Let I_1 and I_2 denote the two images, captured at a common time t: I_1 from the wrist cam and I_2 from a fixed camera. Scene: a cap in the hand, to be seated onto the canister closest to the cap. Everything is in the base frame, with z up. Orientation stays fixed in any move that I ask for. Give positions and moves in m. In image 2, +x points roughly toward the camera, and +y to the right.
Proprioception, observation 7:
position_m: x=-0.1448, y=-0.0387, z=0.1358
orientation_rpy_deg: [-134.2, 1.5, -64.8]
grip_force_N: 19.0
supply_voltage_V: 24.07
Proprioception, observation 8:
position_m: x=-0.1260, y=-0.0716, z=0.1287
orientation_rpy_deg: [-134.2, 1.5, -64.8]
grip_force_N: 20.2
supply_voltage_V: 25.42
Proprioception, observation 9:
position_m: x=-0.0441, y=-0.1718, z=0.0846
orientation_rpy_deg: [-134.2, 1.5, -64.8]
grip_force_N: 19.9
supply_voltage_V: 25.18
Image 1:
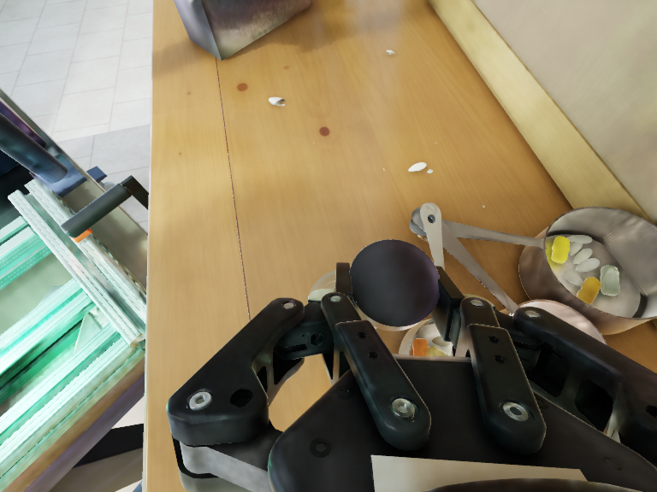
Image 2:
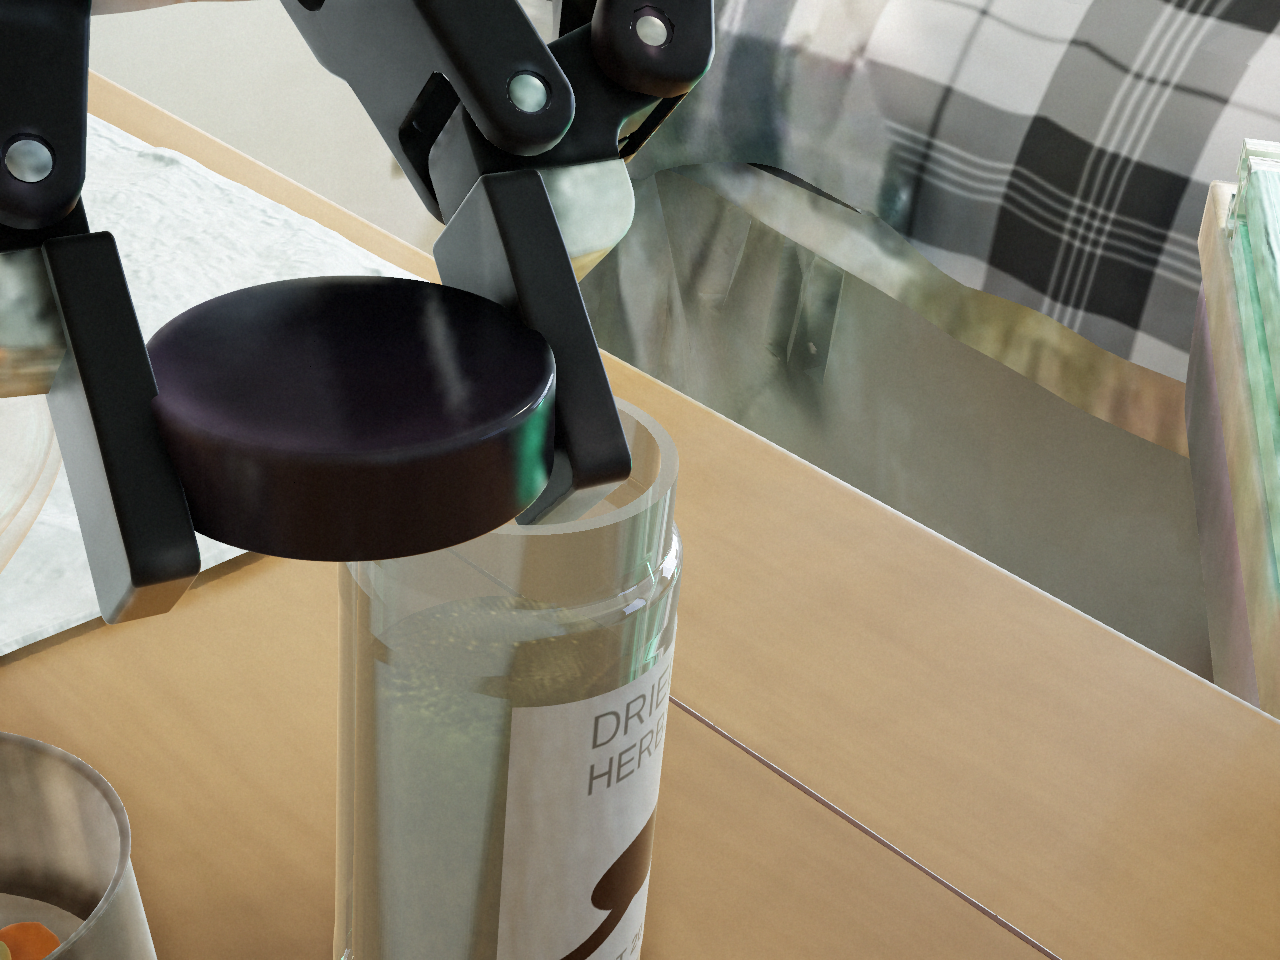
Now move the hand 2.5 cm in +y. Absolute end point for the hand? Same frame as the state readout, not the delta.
x=-0.0441, y=-0.1468, z=0.0846
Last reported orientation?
[-134.2, 1.5, -64.8]
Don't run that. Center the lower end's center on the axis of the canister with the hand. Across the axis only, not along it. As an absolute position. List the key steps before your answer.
Now at x=-0.0441, y=-0.1718, z=0.0846
Move by x=-0.0165, y=0.0183, z=0.0000
x: -0.0441 - 0.0165 = -0.0606
y: -0.1718 + 0.0183 = -0.1535
z: 0.0846 + 0.0000 = 0.0846
So: x=-0.0606, y=-0.1535, z=0.0846
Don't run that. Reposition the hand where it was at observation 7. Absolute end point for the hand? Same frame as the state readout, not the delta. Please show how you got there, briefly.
Now at x=-0.0441, y=-0.1718, z=0.0846
Move by x=-0.1007, y=0.1331, z=0.0512
x: -0.0441 - 0.1007 = -0.1448
y: -0.1718 + 0.1331 = -0.0387
z: 0.0846 + 0.0512 = 0.1358
So: x=-0.1448, y=-0.0387, z=0.1358
